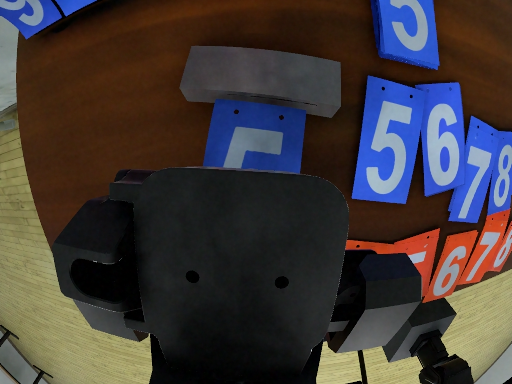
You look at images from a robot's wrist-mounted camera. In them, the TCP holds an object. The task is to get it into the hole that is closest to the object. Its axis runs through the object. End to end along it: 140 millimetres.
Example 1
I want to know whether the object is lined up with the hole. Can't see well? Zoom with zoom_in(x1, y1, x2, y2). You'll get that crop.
zoom_in(150, 40, 360, 250)
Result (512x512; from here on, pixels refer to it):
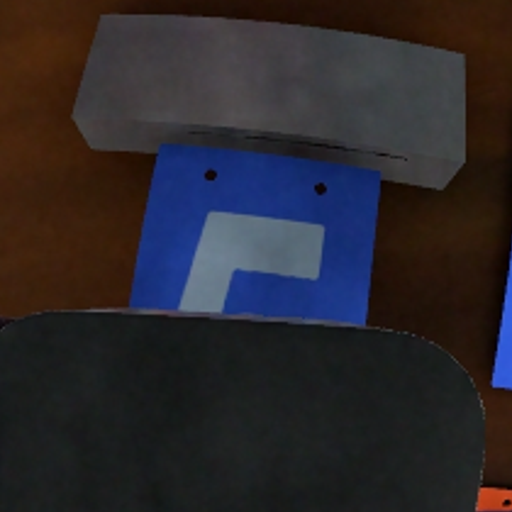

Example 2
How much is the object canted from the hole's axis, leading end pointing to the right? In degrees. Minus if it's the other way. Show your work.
Leading end at (269,152)
50 mm back along its center line: (253,289)
If it were straight, that would be at (251,290)
The difference has a component of 1.6 px to the right
At about 3.08 px/mm, that's 1.6 / 3.08 = 0.5 mm
Its back end leans asin(0.5 / 50) = 1° that way, so its leading end points to the left
Answer: -1
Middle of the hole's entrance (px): (294,141)
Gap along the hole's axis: 4.0 mm
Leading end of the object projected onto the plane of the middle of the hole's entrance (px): (271,142)
